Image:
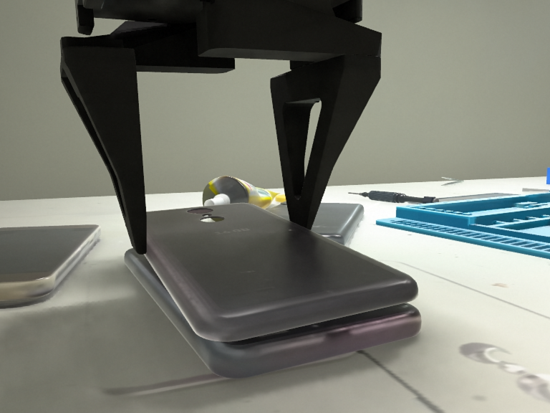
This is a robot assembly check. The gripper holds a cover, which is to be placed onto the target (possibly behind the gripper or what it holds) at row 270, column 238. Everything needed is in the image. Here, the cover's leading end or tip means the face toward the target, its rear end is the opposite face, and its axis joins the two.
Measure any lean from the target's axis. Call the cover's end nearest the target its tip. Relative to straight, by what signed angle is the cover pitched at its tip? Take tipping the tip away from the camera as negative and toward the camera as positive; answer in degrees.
-5°

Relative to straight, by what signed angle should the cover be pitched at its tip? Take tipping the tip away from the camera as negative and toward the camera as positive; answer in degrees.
+5°
